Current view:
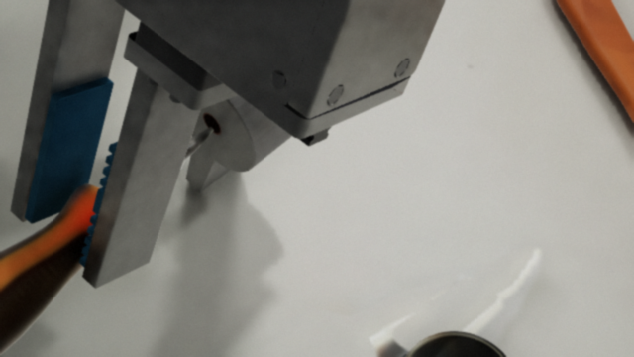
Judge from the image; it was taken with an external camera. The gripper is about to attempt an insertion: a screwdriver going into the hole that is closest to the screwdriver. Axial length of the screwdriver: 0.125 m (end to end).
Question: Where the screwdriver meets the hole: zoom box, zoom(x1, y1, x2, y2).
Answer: zoom(150, 80, 250, 180)
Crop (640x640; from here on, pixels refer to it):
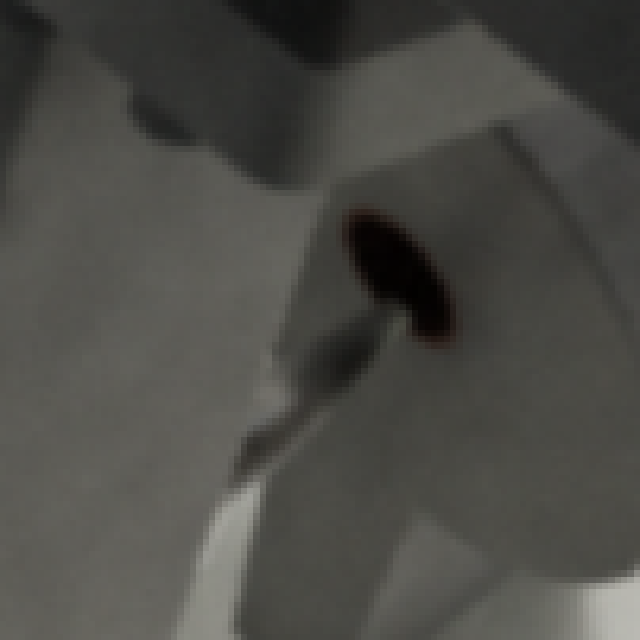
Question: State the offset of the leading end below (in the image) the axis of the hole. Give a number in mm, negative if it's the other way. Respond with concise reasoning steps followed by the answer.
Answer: Leading end at [399, 310], hole at [400, 277]
Gap along the axis ≈ 0.6 mm
Pushed straight in, it lands at [407, 304]
Its miss has a component of 25.5 px down in the image
Scale that way ≈ 19.85 px/mm
Offset = 25.5 / 19.85 = 1.3 mm
Answer: 1.3
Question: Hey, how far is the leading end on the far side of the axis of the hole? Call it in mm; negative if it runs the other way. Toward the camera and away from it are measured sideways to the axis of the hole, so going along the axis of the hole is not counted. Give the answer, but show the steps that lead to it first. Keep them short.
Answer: Leading end at [399, 310], hole at [400, 277]
Gap along the axis ≈ 0.6 mm
Pushed straight in, it lands at [407, 304]
Its miss has a component of 10.5 px away from the camera
Scale that way ≈ 8.32 px/mm
Offset = 10.5 / 8.32 = 1.3 mm
Answer: 1.3
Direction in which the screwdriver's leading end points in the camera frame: [0.67, -0.59, 0.45]
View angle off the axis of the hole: 65°
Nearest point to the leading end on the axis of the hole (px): [392, 283]
